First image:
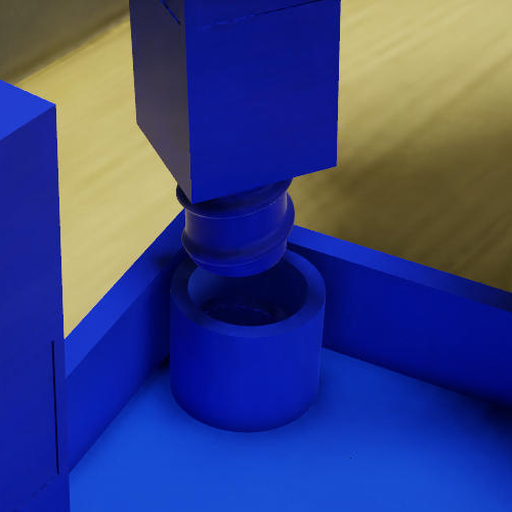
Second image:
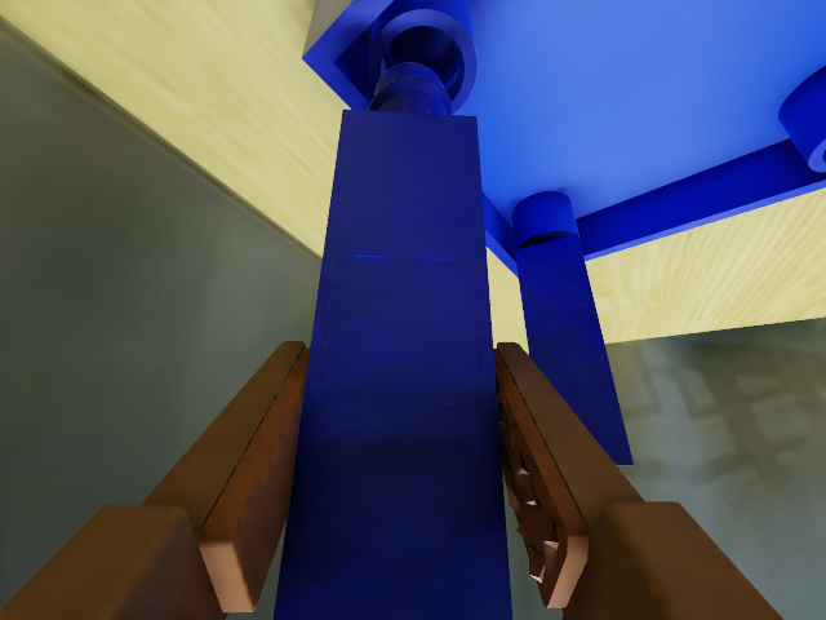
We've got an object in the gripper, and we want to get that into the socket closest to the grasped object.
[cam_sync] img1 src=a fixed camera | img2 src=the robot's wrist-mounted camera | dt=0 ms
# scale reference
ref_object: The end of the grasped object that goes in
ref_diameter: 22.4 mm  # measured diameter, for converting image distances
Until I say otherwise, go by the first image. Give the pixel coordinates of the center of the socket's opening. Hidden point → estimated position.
[248, 287]

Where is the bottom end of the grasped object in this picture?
[235, 247]

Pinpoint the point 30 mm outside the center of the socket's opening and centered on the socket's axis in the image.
[253, 165]

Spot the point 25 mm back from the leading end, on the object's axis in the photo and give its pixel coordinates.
[233, 144]

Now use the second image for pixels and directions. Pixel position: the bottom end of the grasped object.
[409, 97]

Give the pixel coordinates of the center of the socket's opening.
[422, 75]

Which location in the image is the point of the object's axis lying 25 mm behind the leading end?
[407, 164]

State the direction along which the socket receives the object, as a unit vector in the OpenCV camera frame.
[0.01, -0.91, 0.42]

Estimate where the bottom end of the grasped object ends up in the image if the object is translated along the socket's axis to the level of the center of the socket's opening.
[410, 79]

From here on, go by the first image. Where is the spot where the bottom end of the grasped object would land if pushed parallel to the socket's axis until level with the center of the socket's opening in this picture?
[234, 279]

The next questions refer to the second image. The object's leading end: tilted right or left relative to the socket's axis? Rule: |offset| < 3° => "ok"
ok

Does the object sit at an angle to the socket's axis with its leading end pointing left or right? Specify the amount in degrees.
0°

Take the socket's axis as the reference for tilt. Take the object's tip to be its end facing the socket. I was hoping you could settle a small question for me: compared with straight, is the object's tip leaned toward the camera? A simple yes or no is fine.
Yes

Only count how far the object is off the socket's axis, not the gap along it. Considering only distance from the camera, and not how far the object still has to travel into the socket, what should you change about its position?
Move it closer to the camera

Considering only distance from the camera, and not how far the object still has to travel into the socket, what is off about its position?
It is too far from the camera

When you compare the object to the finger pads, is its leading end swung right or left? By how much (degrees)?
1° right

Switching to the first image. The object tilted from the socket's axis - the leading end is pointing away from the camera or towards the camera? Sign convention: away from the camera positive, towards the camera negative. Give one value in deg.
+1

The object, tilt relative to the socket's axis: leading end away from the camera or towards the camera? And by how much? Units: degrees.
1° away
